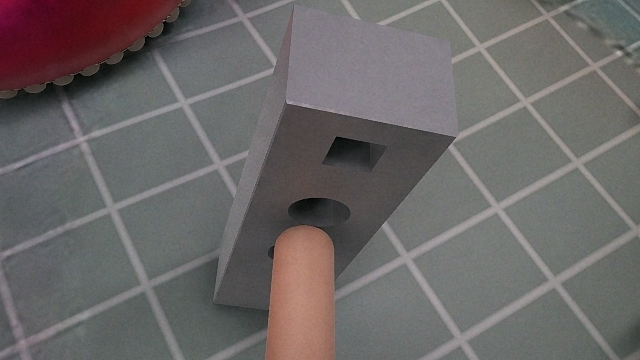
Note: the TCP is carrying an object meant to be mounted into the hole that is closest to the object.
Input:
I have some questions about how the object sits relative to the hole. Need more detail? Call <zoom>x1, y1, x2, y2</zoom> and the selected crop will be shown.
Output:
<zoom>210, 140, 430, 360</zoom>
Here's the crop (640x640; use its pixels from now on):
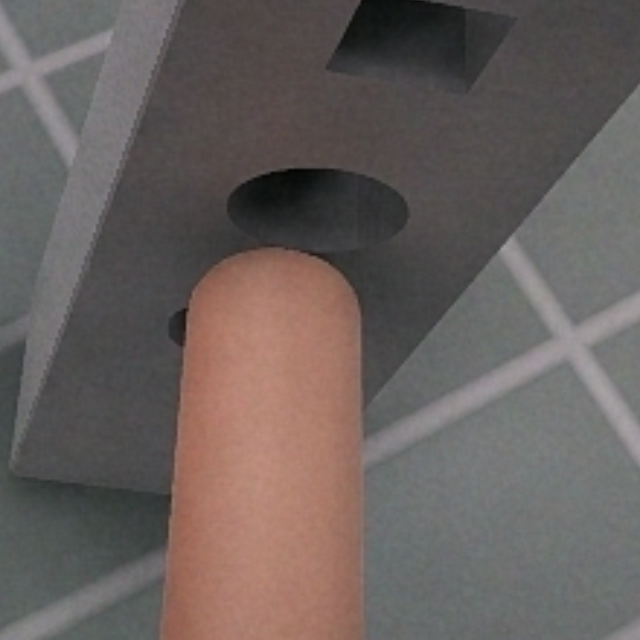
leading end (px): (275, 289)
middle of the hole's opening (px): (317, 211)
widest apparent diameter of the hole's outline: 182 px
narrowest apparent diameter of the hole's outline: 84 px
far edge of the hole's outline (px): (314, 251)
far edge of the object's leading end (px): (273, 338)
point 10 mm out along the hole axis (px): (313, 314)
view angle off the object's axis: 48°
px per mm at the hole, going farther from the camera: 5.1
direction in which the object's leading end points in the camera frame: [0.01, -0.67, 0.74]
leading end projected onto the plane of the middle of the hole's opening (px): (277, 248)

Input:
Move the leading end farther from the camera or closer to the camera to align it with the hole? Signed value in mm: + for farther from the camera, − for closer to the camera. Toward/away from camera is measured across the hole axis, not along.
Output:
-8

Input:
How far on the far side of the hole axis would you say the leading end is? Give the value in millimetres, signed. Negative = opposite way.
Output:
8

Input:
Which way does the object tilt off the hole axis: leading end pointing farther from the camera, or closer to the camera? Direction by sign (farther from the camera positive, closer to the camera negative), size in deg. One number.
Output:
17

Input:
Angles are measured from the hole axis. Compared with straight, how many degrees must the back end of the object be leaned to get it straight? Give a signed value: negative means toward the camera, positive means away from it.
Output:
+17°
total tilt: 17°
